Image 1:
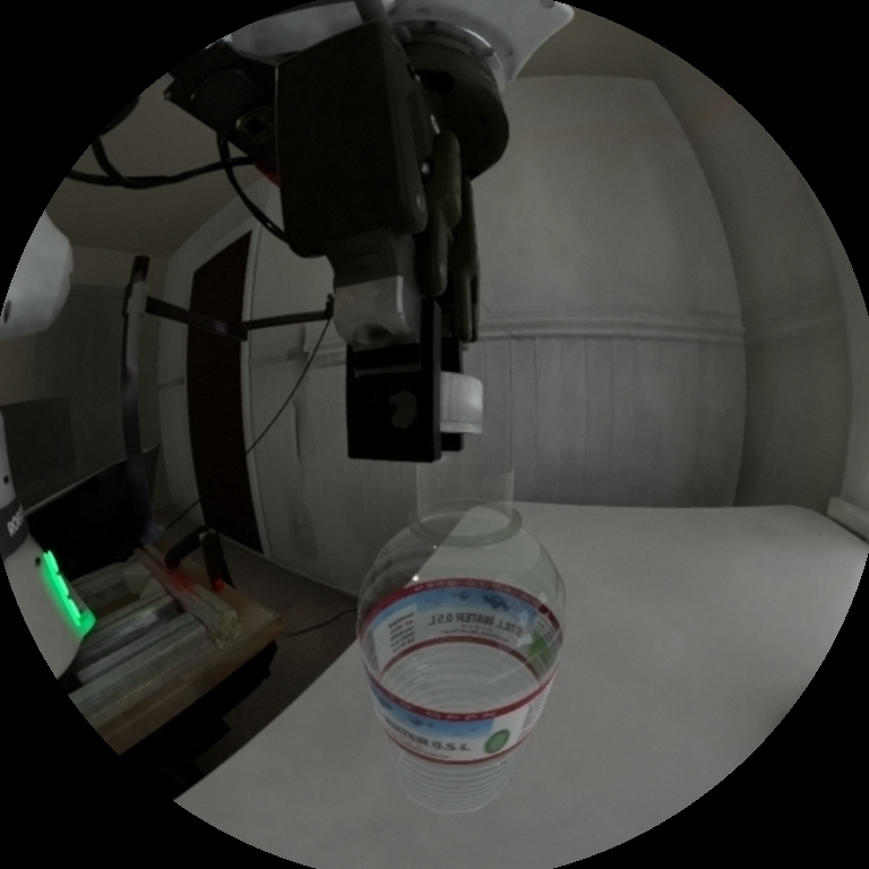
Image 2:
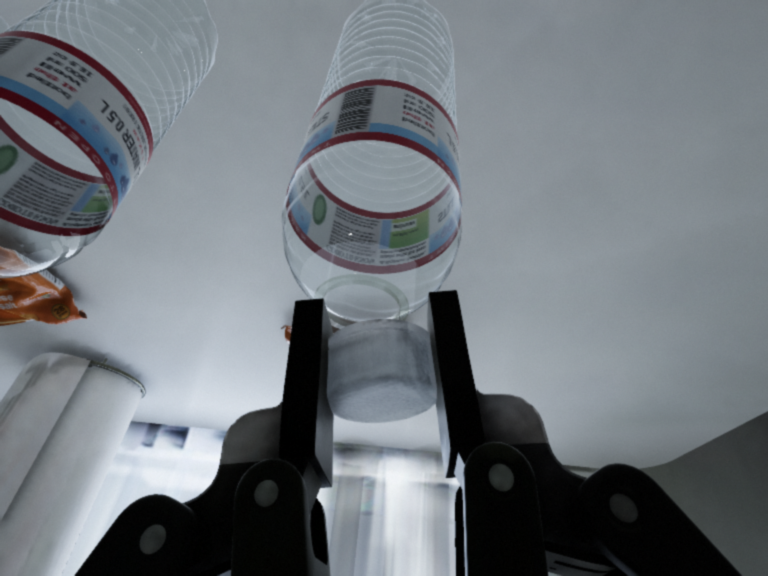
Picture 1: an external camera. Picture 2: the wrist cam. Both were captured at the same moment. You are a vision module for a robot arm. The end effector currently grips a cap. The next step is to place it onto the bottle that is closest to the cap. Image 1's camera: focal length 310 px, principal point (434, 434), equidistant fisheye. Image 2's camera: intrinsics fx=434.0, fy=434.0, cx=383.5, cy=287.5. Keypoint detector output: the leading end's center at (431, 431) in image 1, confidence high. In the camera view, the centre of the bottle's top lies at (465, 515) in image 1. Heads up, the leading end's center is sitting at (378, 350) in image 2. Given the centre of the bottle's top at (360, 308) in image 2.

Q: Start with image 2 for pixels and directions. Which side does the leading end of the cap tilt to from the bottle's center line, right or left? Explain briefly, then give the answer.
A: Leading end at (378, 350)
10 mm back along its center line: (381, 385)
If it were straight, that would be at (375, 385)
The difference has a component of 6.0 px right
At about 4.1 px/mm, that's 6.0 / 4.1 = 1.5 mm
Its rear end leans asin(1.5 / 10) = 9° that way, so its leading end points left
Answer: Left
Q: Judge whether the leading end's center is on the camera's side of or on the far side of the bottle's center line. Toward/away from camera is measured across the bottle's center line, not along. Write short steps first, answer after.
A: Image 2: leading end at (378, 350), bottle at (360, 308)
Image 1: leading end at (431, 431), bottle at (465, 515)
Let g be the gap along the axis, d the offset away from image 2's camera, and s the offset to the right in image 2
s ≈ 6.4 mm
In image 2 it looks 9.9 mm out along the axis: 0.82 g + 0.58 d - 0.02 s = 9.9
In image 1 it looks -9.5 mm across the axis (right is positive): 0.95 d + 0.31 s = -9.5
Solving: g = 20.8 mm, d = -12.1 mm
Answer: Camera's side
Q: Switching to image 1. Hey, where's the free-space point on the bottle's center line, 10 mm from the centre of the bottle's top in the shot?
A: (465, 479)
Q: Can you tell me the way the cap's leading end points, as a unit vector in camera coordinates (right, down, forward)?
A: [-0.03, 1.00, -0.01]
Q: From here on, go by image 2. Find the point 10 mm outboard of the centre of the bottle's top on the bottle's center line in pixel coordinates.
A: (357, 336)
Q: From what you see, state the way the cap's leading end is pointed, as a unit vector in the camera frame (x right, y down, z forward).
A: [-0.07, -0.78, 0.62]
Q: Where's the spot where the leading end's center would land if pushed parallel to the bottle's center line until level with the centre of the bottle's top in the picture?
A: (385, 287)
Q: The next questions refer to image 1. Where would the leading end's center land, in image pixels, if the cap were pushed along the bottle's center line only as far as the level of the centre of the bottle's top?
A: (432, 502)
